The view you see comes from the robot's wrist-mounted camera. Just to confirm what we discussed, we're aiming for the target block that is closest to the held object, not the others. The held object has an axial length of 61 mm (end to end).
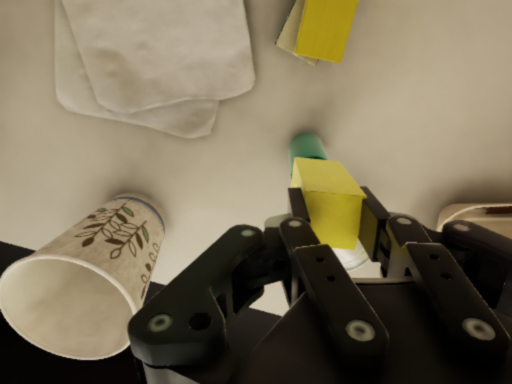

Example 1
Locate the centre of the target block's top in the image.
[312, 176]
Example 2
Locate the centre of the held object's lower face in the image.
[313, 180]
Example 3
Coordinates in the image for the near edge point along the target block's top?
[307, 157]
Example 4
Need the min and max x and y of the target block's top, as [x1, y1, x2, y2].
[291, 156, 334, 195]
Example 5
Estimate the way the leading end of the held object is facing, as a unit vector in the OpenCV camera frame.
[0.03, -0.36, 0.93]
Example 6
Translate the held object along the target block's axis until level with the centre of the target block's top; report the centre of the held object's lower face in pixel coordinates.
[313, 178]
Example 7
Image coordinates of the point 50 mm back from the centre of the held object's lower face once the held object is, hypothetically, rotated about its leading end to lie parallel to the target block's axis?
[324, 219]
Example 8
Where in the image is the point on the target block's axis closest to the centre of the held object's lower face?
[313, 178]
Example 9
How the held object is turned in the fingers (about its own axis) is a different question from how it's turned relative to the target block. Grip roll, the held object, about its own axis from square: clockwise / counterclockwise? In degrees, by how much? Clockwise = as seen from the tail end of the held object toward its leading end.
clockwise, 6.9°
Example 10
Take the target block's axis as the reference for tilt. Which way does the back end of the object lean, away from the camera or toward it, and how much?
Toward the camera, 3.9 degrees.
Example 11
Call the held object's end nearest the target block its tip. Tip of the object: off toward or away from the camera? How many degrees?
Away, 3.9°
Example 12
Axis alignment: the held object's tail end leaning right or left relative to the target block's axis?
right
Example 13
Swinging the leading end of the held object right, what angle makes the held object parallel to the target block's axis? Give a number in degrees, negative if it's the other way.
2.6
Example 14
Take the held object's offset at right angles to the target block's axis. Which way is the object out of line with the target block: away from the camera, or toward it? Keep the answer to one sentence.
It is out of line away from the camera.
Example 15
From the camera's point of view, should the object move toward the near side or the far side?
Toward the near side.
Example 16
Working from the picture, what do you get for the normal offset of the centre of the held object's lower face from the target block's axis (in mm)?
1.6 mm
